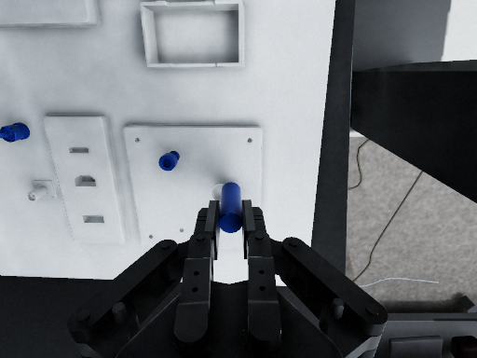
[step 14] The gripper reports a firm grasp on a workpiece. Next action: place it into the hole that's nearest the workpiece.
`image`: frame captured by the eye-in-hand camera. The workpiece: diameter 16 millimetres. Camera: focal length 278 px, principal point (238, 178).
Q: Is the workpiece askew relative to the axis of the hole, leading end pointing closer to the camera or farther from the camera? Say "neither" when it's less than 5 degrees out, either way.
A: neither
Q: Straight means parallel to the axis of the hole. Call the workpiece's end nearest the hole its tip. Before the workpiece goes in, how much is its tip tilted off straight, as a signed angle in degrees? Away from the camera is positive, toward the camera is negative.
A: -2°
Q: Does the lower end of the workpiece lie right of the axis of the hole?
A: Yes
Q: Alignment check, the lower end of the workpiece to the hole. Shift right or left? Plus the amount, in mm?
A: 7.4 mm left
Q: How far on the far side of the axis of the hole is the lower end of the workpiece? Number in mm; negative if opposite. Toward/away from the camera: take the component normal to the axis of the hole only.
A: -5.9
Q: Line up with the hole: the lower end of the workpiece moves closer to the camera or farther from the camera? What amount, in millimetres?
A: 5.9 mm farther
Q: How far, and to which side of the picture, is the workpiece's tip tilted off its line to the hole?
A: 5° to the left
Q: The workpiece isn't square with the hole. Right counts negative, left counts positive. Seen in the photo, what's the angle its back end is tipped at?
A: -5°
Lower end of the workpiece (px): (231, 190)
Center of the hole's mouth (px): (221, 193)
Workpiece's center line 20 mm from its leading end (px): (230, 202)
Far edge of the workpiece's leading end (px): (228, 198)
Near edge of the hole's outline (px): (223, 184)
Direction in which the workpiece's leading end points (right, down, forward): [-0.02, -0.41, 0.91]
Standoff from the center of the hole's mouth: 3.3 mm
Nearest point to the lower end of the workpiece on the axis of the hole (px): (220, 194)
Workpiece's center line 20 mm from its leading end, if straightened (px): (228, 201)
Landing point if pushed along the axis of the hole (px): (231, 189)
